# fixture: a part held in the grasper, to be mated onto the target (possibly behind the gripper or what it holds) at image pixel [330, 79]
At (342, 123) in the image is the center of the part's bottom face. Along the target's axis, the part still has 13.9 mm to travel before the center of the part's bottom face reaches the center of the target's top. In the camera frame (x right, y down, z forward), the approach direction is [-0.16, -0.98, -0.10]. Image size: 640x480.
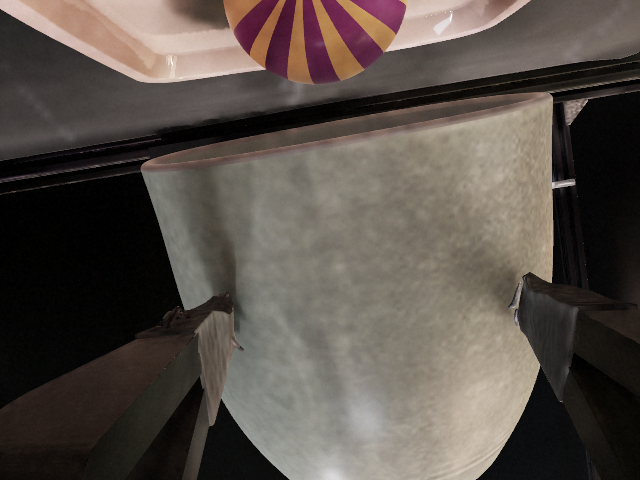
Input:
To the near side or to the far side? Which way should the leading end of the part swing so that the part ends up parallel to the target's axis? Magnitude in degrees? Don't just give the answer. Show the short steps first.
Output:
Leading end at (342, 123)
50 mm back along its center line: (366, 275)
If it were straight, that would be at (367, 279)
The difference has a component of 3.1 px to the far side
At about 0.51 px/mm, that's 3.1 / 0.51 = 6.1 mm
Its back end leans asin(6.1 / 50) = 7° that way, so its leading end points to the near side
Final answer: far side, 7°
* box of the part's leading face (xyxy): [141, 90, 550, 160]
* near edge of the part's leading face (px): (345, 133)
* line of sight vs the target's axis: 81°
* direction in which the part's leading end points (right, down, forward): [-0.16, -0.96, -0.21]
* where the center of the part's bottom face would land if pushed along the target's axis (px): (335, 78)
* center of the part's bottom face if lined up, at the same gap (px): (337, 124)
